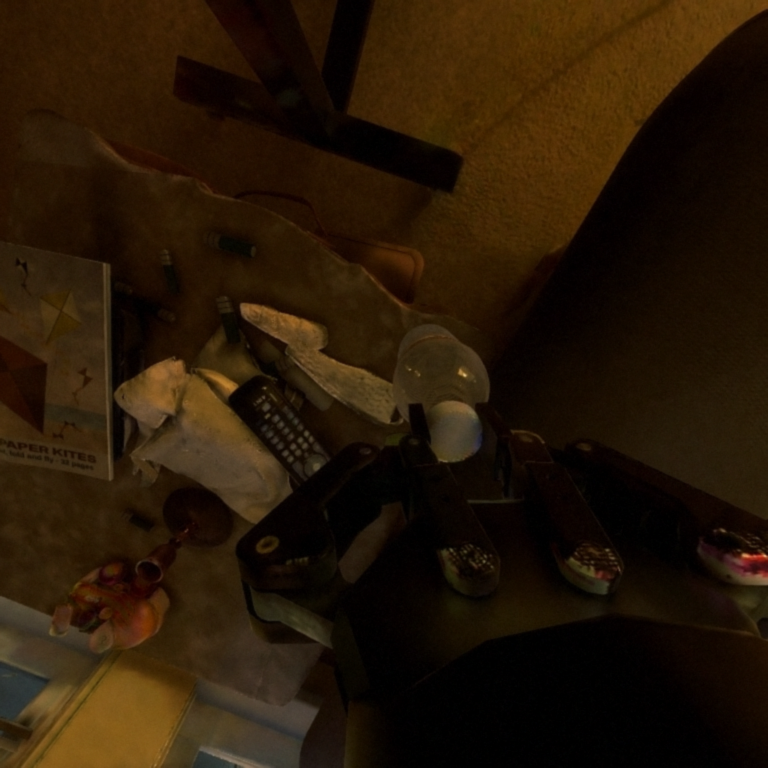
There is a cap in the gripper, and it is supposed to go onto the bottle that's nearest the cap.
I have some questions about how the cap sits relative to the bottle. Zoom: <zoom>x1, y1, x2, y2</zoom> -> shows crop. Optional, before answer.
<zoom>390, 380, 500, 490</zoom>
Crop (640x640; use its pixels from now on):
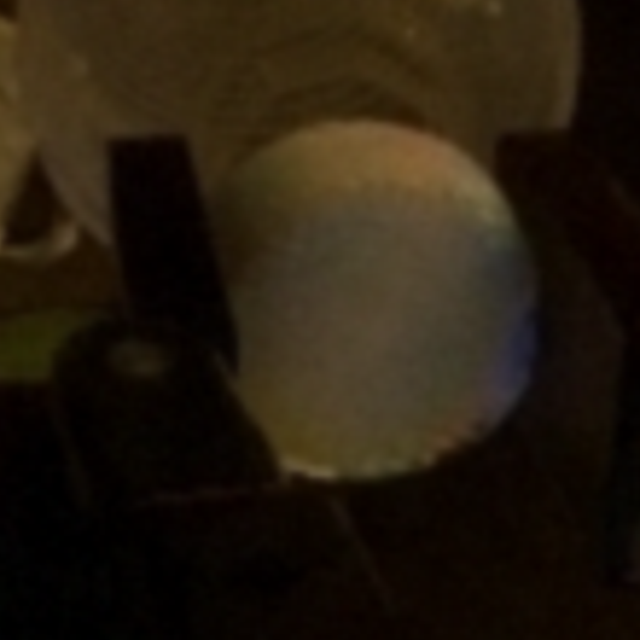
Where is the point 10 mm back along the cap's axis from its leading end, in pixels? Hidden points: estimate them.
(369, 336)
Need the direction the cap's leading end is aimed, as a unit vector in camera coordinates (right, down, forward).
[0.00, -0.40, 0.92]
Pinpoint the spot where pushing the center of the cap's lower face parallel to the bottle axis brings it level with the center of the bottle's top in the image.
(321, 192)
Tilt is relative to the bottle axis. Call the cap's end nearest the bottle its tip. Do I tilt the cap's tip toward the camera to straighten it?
No.
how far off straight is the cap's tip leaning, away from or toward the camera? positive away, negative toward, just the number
-9°
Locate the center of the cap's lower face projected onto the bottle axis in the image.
(366, 259)
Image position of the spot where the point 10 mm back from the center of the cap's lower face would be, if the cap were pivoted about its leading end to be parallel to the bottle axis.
(362, 320)
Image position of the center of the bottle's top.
(339, 179)
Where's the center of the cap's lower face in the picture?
(347, 273)
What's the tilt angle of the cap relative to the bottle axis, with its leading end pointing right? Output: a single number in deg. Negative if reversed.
-1
